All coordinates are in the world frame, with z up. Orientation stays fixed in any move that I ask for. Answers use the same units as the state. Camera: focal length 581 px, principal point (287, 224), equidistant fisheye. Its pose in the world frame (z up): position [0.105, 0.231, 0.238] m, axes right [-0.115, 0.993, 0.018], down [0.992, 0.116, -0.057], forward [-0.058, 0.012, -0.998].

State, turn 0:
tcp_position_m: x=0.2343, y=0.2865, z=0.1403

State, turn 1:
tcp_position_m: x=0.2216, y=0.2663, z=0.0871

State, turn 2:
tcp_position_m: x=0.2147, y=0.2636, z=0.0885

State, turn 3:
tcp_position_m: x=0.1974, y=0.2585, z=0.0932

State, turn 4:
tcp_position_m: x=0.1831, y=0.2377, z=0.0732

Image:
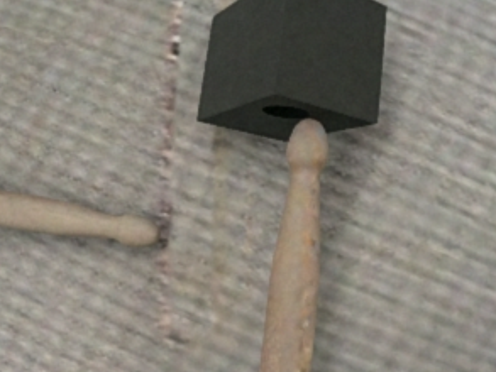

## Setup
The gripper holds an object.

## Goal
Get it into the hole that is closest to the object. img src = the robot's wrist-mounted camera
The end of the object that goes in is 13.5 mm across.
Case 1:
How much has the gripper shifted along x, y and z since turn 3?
x=-0.0143, y=-0.0208, z=-0.0200
